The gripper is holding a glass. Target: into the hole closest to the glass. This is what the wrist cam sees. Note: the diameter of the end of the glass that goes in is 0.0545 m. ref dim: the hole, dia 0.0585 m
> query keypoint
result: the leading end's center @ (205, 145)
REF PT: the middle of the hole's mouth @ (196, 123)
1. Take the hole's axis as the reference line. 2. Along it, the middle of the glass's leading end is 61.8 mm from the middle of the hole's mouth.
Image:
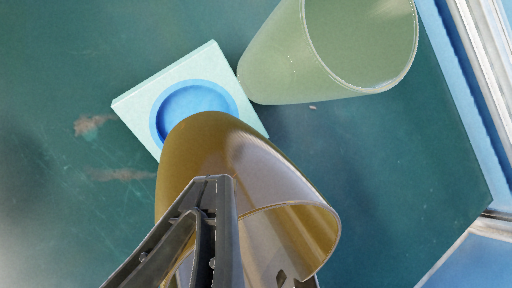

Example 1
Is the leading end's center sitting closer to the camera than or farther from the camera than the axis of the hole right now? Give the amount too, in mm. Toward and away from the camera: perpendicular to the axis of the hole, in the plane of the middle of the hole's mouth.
10.9 mm closer
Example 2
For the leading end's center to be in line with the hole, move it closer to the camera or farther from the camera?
Farther
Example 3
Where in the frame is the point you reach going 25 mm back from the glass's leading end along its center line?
(218, 174)
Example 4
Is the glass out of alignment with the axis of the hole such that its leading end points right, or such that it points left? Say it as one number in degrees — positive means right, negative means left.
-1.1
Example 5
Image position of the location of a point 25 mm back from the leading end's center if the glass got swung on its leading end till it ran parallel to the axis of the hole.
(214, 167)
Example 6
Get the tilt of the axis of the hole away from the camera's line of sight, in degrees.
22.9
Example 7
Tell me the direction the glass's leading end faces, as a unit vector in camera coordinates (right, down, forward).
[-0.38, -0.59, 0.71]
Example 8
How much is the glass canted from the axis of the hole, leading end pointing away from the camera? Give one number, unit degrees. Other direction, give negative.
-13.0
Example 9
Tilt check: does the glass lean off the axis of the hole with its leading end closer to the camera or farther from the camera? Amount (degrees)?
13.0° closer
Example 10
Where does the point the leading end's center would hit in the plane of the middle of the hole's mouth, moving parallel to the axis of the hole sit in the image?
(191, 110)
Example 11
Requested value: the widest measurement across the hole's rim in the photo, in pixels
78
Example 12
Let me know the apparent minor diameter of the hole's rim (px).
72
